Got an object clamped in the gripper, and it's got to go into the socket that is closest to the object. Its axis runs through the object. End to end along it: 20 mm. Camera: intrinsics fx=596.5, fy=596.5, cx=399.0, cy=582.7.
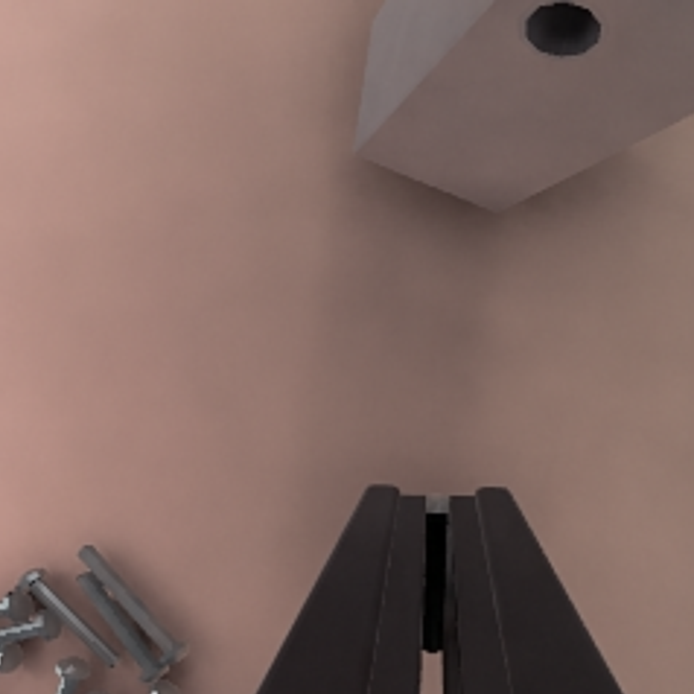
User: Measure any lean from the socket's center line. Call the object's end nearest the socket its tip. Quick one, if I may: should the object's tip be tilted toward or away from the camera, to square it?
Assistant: Away
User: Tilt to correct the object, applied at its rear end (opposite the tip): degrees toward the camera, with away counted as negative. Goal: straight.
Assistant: 11°
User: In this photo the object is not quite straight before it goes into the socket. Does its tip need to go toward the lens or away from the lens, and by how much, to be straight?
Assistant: Away from the lens, 11°
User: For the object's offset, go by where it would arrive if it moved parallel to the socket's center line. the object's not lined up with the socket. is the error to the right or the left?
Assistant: to the left
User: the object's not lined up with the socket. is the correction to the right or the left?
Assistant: to the right
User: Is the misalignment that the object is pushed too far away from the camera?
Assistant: Yes
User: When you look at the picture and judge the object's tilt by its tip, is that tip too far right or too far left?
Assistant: The tip is too far left.
